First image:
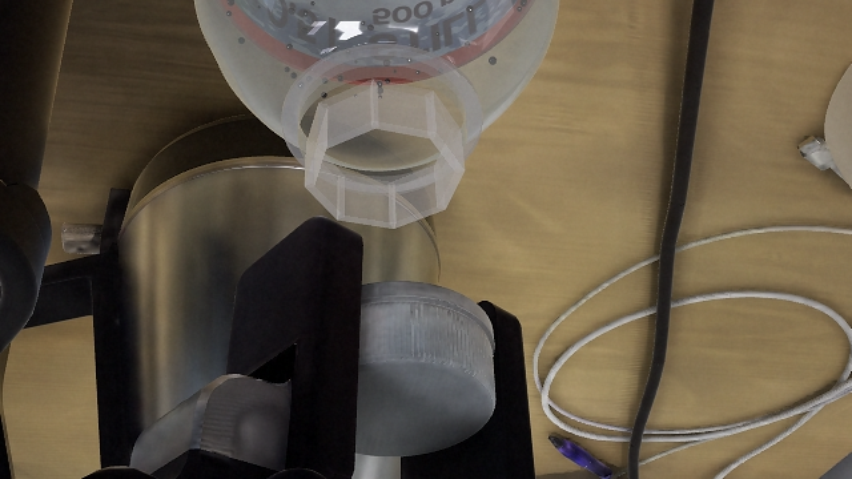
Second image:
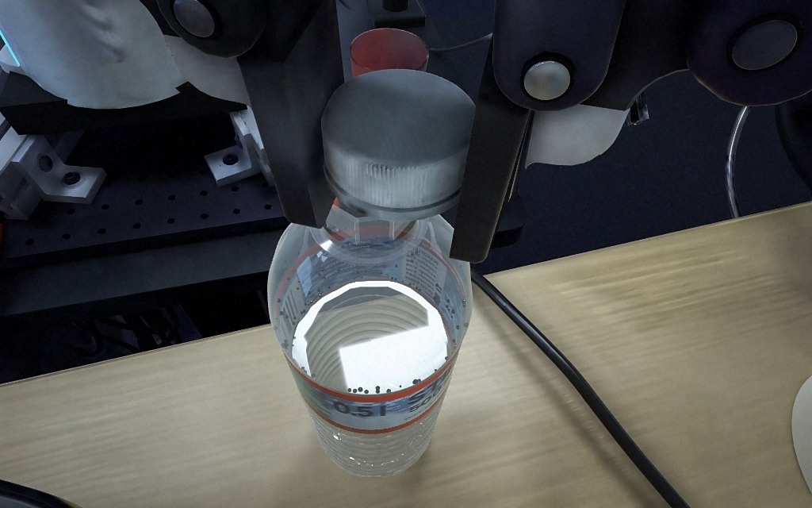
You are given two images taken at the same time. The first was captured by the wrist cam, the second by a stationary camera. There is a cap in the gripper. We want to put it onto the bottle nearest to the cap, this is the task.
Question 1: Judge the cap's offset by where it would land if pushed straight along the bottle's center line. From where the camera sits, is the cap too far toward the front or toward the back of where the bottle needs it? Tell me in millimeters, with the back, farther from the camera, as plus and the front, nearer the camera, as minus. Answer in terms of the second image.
-12.4 mm

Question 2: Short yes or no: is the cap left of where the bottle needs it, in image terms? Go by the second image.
No
